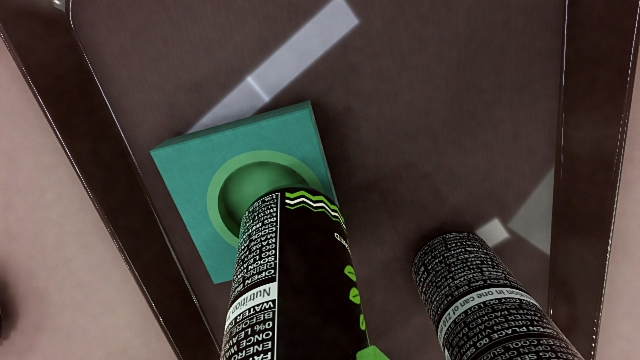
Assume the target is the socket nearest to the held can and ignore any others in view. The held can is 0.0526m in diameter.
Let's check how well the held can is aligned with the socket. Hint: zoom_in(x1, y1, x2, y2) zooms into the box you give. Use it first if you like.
zoom_in(180, 70, 470, 360)
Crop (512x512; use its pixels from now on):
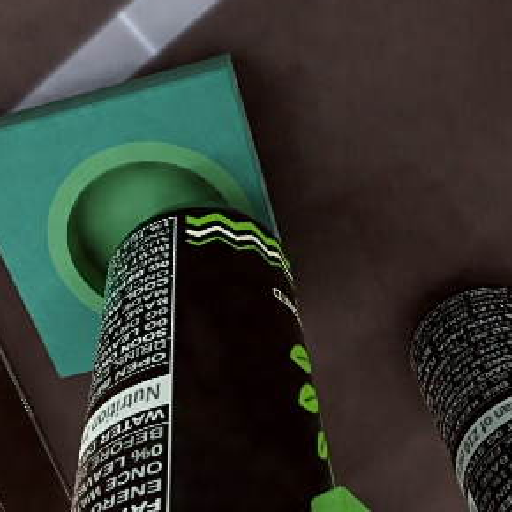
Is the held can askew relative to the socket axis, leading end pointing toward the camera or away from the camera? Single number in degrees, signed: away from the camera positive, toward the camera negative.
-12
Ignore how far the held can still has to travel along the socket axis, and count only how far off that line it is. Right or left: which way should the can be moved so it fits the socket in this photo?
left
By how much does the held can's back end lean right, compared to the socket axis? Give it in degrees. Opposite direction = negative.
+7
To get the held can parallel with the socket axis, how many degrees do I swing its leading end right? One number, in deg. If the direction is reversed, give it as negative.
+7
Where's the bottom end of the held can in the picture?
[199, 256]
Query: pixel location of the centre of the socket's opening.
[153, 242]
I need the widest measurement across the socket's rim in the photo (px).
174 px
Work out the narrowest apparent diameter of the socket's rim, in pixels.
152 px
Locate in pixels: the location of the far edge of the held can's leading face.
[186, 305]
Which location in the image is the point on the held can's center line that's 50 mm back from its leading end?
[203, 397]
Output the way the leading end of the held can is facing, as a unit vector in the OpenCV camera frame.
[-0.08, -0.59, 0.81]
